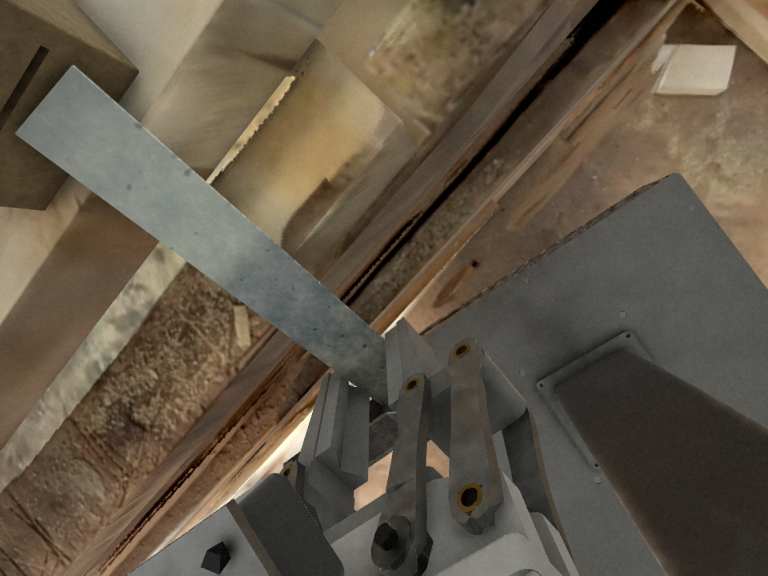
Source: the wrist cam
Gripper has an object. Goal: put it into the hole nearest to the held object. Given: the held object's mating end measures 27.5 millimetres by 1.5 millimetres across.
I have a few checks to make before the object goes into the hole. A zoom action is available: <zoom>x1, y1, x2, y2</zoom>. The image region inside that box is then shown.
<zoom>0, 0, 420, 420</zoom>
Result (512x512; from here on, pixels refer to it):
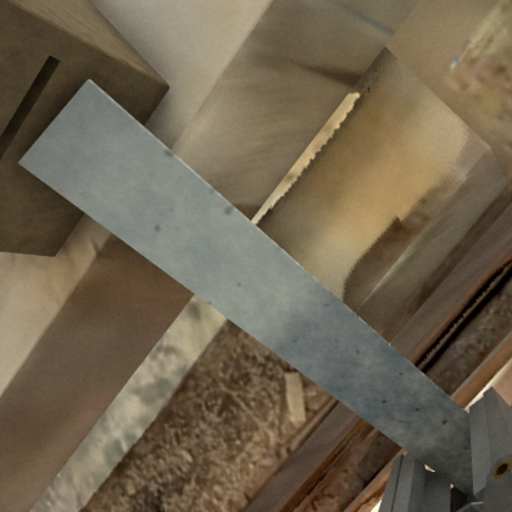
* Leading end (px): (53,122)
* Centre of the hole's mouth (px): (24,109)
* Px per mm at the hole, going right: 4.9
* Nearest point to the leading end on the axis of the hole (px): (32,118)
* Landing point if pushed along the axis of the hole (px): (45,113)

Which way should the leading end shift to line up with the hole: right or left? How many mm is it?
3.0 mm left

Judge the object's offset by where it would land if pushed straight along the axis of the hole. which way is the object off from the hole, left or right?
right

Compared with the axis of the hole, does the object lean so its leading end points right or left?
Left

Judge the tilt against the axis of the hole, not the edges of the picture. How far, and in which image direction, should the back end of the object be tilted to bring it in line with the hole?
12° to the left

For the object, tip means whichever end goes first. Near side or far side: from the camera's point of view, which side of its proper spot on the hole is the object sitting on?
Far side

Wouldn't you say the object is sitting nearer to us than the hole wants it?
No

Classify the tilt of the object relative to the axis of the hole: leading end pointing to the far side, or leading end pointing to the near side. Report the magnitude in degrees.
34° to the near side
